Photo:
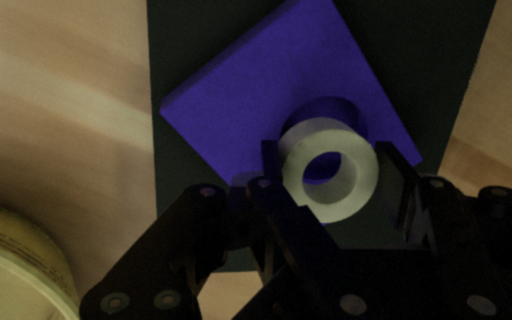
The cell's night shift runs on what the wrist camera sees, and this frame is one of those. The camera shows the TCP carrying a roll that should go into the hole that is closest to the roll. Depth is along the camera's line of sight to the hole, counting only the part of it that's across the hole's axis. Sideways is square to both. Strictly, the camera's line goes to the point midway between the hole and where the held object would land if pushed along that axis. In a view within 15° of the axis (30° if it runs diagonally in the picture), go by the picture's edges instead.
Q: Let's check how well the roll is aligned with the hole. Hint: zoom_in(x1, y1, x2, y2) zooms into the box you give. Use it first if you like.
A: zoom_in(230, 40, 420, 230)
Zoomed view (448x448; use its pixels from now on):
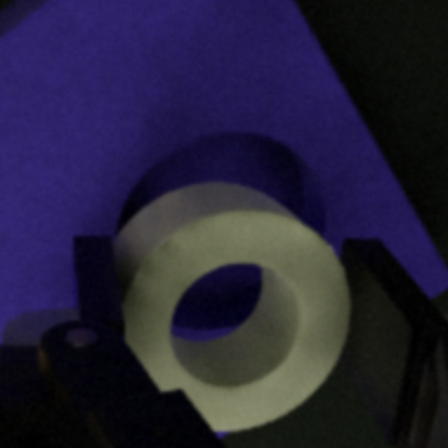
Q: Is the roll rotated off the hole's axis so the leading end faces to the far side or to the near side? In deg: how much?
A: far side, 6°
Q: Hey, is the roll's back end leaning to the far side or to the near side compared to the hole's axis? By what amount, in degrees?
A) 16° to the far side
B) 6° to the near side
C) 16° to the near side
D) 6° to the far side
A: B
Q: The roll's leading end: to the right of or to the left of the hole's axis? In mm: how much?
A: left, 9 mm
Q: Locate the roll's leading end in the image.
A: (205, 287)
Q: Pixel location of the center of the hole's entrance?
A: (221, 236)
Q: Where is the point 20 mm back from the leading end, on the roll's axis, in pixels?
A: (236, 327)
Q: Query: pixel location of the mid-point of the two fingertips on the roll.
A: (219, 281)
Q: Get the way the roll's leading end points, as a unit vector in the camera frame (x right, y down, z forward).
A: [-0.13, -0.36, 0.92]
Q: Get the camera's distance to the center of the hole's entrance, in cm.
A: 19.4 cm
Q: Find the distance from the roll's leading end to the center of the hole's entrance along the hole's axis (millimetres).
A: 14 mm
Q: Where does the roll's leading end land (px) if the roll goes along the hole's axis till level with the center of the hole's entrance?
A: (186, 257)
